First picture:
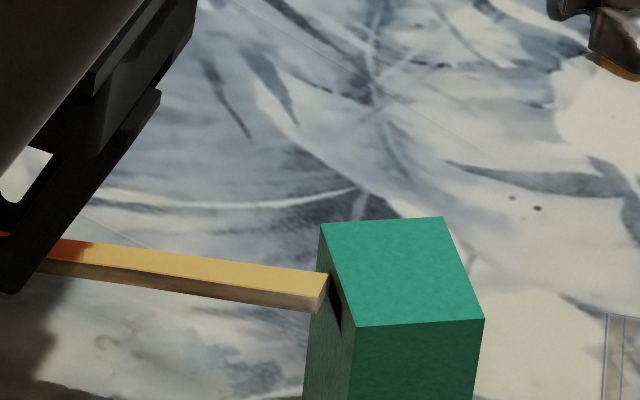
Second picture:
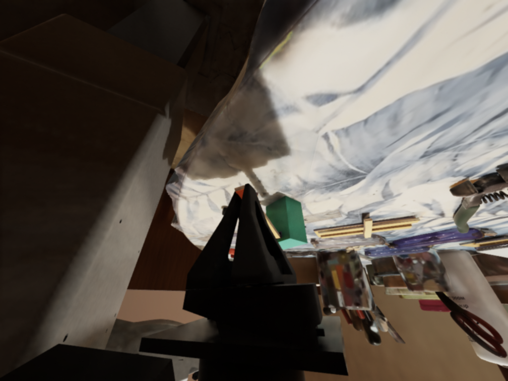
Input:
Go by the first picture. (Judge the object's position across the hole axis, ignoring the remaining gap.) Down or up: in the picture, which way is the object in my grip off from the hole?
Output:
up

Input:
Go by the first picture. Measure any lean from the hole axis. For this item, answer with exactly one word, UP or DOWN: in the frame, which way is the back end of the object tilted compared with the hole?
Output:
UP

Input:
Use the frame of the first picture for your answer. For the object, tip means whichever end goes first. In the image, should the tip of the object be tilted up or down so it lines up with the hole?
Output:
up

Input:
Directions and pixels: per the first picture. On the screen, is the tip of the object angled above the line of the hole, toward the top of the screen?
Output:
No

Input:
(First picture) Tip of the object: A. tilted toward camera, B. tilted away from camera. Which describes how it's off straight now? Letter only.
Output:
A

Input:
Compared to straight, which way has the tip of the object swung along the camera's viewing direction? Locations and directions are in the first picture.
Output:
Toward the camera

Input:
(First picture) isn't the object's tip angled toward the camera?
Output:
yes
